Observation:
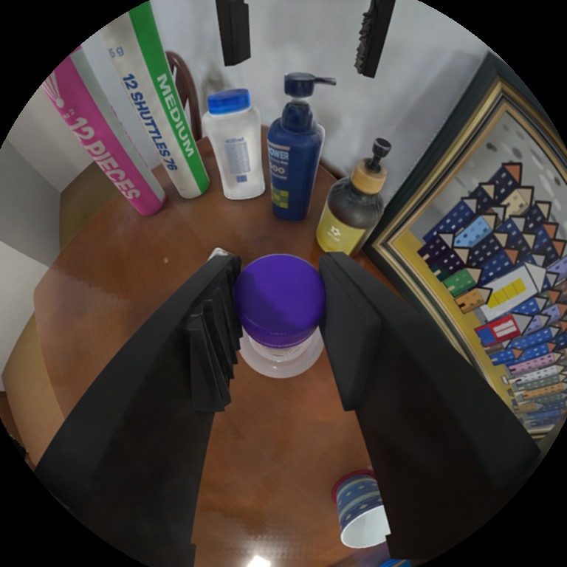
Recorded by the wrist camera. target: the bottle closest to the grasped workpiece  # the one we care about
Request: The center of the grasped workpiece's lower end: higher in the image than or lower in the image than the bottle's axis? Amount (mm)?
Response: 5.1 mm higher
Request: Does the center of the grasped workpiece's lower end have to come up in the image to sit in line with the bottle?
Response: no
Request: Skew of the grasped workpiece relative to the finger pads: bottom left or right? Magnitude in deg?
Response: 0°
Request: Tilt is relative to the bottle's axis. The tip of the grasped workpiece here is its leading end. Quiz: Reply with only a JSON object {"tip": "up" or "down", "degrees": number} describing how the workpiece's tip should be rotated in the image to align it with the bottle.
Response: {"tip": "up", "degrees": 16}
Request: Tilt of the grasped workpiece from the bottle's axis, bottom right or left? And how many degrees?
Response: 0°
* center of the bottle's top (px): [279, 325]
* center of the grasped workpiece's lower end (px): [280, 311]
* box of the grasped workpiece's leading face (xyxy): [240, 277, 319, 349]
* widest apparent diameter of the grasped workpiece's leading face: 79 px
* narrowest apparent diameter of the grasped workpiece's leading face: 71 px
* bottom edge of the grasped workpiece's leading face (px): [280, 349]
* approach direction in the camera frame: [-0.01, 0.28, 0.96]
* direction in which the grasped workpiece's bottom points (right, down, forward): [-0.01, 0.53, 0.85]
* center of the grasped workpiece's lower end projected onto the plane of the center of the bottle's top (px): [280, 313]
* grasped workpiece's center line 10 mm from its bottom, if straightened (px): [279, 306]
